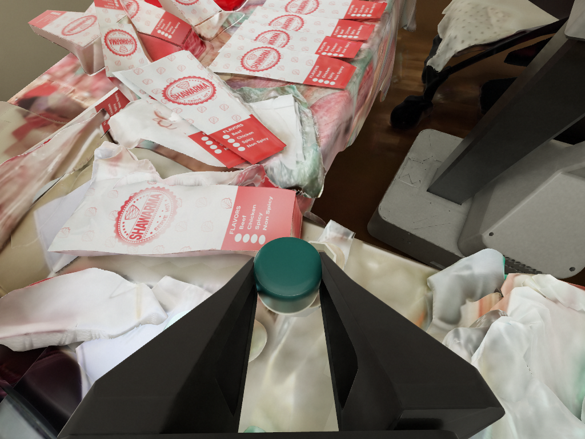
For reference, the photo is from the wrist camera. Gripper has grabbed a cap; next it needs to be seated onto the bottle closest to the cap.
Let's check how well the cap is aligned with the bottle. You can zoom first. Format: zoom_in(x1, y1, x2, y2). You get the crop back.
zoom_in(210, 200, 370, 360)
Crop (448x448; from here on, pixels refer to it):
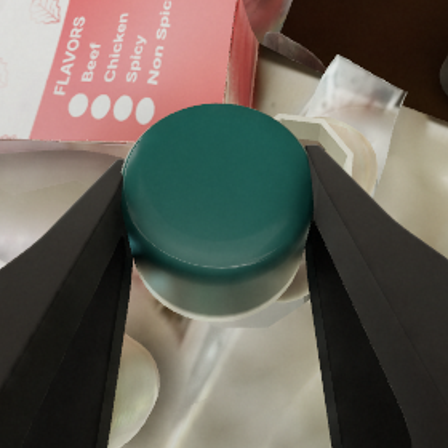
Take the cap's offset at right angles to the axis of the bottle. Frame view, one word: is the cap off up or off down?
down
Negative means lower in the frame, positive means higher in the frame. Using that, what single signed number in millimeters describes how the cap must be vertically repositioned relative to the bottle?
+17.4 mm
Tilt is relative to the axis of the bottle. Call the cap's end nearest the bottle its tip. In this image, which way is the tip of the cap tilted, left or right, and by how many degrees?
Left, 7 degrees
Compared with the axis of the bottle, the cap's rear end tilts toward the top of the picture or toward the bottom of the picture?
up
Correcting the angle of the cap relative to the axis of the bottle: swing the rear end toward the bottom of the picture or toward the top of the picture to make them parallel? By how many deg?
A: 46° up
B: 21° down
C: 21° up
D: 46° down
B
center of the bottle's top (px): (295, 168)
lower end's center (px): (217, 232)
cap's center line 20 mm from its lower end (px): (218, 181)
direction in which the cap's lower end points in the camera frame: [-0.02, 0.69, 0.72]
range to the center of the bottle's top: 14.6 cm
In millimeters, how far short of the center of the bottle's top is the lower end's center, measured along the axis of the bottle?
Can't tell exactly from nearly end-on: roughly 9 to 25 mm. A side view would help.
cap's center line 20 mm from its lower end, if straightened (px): (202, 220)
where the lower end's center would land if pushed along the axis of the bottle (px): (230, 241)
